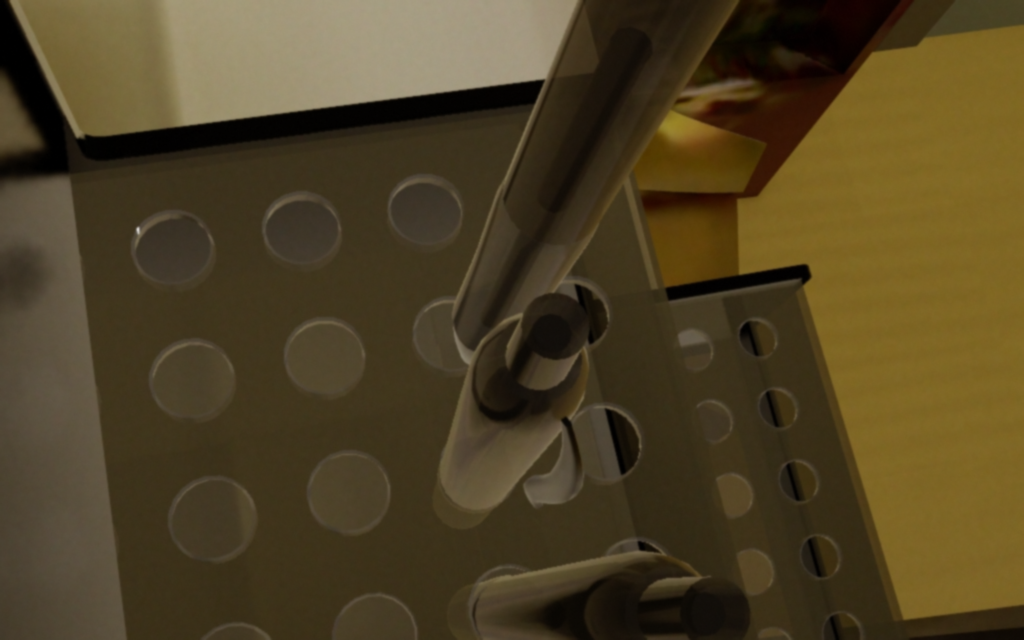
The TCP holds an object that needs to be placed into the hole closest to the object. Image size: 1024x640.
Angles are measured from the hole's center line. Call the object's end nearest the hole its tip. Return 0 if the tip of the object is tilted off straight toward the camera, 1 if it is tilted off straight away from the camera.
0

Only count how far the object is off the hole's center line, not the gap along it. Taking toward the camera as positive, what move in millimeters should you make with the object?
-3.7 mm

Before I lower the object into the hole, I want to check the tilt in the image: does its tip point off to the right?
No

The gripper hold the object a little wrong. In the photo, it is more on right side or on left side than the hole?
Right side

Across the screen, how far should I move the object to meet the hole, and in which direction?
3.7 mm to the left
